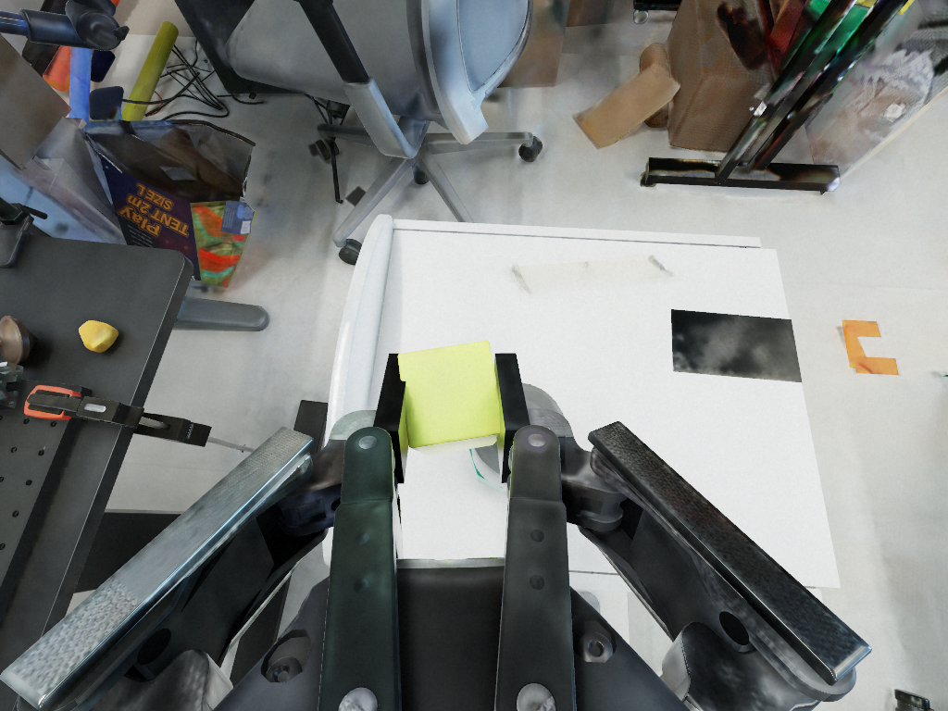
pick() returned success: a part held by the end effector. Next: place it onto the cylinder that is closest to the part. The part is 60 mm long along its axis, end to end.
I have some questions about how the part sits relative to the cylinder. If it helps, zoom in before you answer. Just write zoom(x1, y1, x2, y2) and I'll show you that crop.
zoom(240, 280, 620, 660)
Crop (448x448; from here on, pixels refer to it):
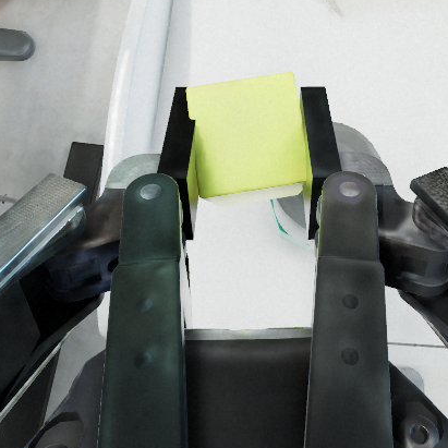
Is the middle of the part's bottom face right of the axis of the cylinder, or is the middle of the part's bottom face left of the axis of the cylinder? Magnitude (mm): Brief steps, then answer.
Leading end at (253, 160), cylinder at (327, 178)
Gap along the axis ≈ 9.2 mm
Pushed straight on, it lands at (254, 166)
Its miss has a component of 72.9 px left
Scale that way ≈ 2.63 px/mm
Offset = 72.9 / 2.63 = 27.7 mm
Answer: left, 27.7 mm
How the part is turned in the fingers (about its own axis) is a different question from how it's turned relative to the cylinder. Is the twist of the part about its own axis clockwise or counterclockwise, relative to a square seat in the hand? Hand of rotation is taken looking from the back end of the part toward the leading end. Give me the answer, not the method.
counterclockwise
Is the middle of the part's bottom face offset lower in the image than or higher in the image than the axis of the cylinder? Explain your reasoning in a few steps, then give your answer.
Leading end at (253, 160), cylinder at (327, 178)
Gap along the axis ≈ 9.2 mm
Pushed straight on, it lands at (254, 166)
Its miss has a component of 12.2 px up in the image
Scale that way ≈ 2.61 px/mm
Offset = 12.2 / 2.61 = 4.7 mm
Answer: higher
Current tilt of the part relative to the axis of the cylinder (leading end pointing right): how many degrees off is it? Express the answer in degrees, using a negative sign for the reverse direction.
-1
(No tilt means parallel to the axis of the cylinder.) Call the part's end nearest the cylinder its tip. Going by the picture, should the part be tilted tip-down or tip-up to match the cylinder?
tip-down
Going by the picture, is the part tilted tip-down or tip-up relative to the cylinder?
tip-up
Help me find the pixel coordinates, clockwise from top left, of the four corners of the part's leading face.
(209, 127), (286, 115), (299, 194), (219, 207)
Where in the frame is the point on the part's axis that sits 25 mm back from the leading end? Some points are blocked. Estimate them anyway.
(251, 151)
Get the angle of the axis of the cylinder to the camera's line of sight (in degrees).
12°
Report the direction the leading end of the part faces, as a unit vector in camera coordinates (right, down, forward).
[-0.01, 0.25, 0.97]
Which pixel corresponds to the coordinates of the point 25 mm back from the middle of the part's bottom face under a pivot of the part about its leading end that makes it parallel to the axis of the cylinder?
(250, 144)
